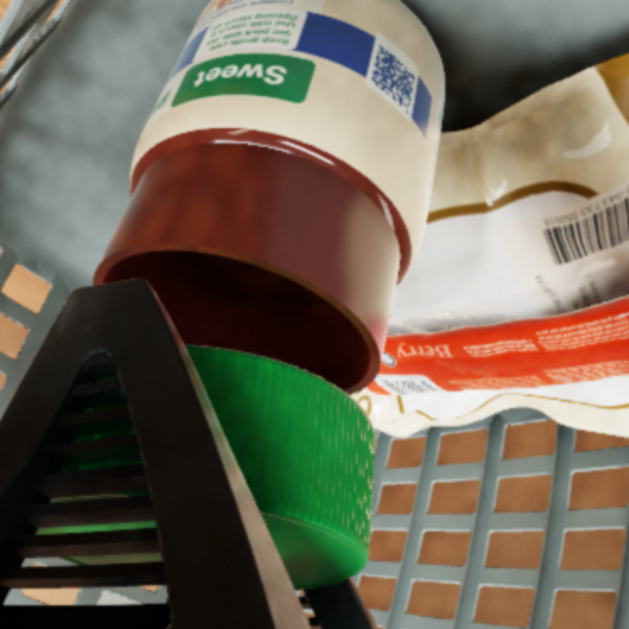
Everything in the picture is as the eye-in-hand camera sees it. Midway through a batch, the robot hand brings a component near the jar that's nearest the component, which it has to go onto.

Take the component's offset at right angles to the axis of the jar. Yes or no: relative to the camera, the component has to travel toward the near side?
Yes
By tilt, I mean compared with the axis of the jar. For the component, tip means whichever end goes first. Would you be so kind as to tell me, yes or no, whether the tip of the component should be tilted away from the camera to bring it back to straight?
No
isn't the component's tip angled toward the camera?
no
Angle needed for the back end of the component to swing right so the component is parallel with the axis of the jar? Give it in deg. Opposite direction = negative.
-11.8
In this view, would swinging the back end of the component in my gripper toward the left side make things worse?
No
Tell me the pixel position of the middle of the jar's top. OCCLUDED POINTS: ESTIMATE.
(232, 334)
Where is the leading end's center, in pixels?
(200, 433)
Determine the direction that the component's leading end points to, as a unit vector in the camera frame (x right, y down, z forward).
[0.14, -0.86, 0.48]
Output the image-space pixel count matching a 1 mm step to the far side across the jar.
2.2
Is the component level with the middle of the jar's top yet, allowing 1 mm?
no
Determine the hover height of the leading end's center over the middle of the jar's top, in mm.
19 mm
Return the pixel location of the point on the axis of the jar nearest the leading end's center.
(201, 421)
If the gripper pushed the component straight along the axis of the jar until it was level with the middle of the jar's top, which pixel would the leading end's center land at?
(230, 351)
